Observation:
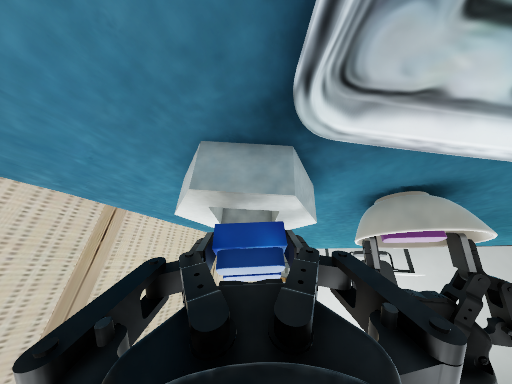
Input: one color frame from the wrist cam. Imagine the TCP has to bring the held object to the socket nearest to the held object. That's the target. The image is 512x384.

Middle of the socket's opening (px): (245, 219)
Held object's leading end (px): (250, 235)
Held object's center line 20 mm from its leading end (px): (250, 255)
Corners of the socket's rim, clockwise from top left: (208, 206), (279, 210), (272, 228), (220, 224)
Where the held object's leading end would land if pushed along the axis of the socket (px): (251, 219)
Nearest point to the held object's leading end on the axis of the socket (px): (243, 235)
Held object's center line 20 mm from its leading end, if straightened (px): (248, 256)

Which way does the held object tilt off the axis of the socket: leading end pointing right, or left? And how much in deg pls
5° left

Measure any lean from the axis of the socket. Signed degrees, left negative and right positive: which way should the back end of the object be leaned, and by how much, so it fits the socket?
-5°

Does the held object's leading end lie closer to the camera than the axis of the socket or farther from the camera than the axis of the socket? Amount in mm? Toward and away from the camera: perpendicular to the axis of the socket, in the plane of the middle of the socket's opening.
Unclear from this view: probably between 2.0 mm closer and 14.0 mm farther. I'd look again from closer, or from another side.

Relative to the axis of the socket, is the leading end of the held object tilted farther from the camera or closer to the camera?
Farther
